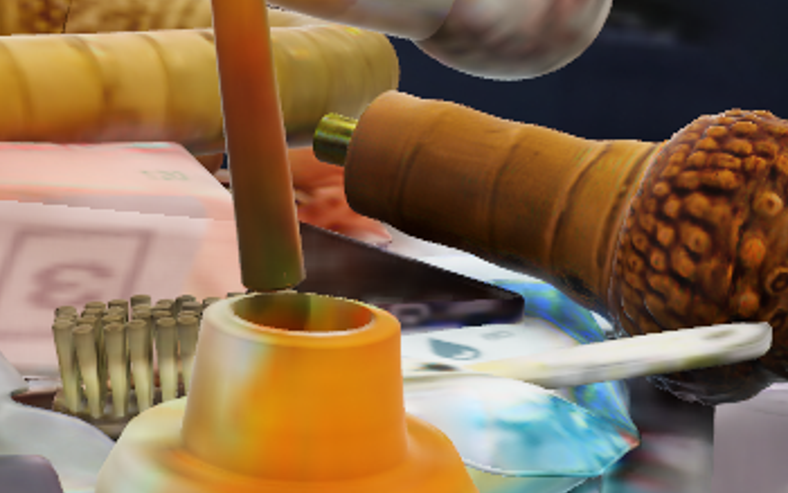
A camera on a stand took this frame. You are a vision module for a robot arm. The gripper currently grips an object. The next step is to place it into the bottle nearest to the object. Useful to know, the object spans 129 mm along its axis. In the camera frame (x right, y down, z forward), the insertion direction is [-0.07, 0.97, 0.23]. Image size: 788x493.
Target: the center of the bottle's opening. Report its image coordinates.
(302, 312)

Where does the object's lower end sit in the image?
(273, 288)

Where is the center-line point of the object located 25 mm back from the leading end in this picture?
(259, 54)

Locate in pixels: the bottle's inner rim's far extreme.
(303, 293)

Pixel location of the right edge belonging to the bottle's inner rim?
(372, 317)

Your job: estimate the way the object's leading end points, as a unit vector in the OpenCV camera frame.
[0.05, 0.99, 0.16]

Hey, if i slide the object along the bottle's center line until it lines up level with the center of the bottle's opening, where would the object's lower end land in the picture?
(272, 299)

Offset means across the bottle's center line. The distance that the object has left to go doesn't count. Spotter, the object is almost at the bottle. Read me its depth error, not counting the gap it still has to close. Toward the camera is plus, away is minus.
-4 mm

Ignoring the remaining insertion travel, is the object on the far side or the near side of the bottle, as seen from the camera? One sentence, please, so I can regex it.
It is on the far side.

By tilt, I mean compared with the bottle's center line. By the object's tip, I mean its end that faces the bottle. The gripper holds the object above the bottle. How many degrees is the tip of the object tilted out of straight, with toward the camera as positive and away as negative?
+4.0°

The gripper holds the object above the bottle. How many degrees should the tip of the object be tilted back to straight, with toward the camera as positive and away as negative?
-4.0°

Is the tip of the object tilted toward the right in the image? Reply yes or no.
yes
